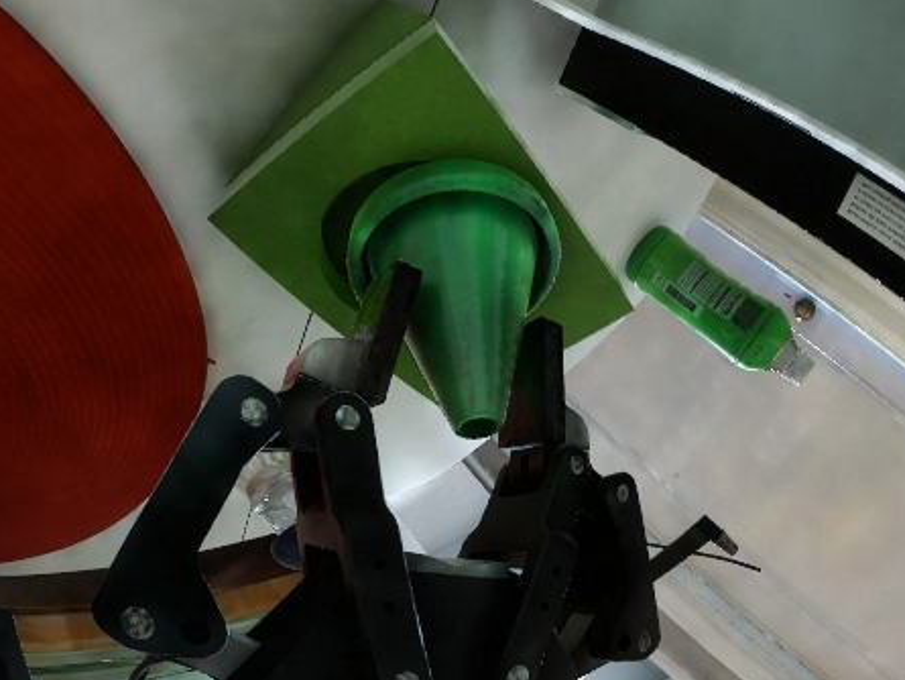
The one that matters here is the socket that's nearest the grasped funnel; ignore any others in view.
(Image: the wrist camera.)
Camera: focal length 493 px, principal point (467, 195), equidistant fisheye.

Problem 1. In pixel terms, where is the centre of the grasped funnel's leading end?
(453, 251)
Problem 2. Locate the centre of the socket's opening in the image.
(420, 255)
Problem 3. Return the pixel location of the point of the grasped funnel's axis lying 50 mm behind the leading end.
(469, 366)
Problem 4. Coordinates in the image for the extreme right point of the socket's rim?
(523, 245)
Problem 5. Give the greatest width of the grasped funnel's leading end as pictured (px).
205 px
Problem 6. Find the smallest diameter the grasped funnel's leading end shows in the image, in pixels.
164 px
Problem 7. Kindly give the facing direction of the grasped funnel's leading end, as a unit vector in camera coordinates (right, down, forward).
[-0.11, -0.51, 0.85]
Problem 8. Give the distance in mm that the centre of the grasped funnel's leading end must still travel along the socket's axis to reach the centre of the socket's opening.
0.6 mm
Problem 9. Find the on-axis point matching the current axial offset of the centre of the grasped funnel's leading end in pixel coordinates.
(420, 256)
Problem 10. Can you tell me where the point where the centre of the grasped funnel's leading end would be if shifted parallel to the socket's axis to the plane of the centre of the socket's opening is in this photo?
(452, 250)
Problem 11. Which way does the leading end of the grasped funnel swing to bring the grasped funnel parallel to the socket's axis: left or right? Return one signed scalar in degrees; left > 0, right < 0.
-0.3
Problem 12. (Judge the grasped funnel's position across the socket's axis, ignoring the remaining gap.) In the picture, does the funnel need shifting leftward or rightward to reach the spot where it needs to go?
It needs shifting leftward.
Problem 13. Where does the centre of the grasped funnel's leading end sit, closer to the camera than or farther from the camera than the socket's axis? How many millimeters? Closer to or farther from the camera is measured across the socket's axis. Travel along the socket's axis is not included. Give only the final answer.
closer, 0.9 mm
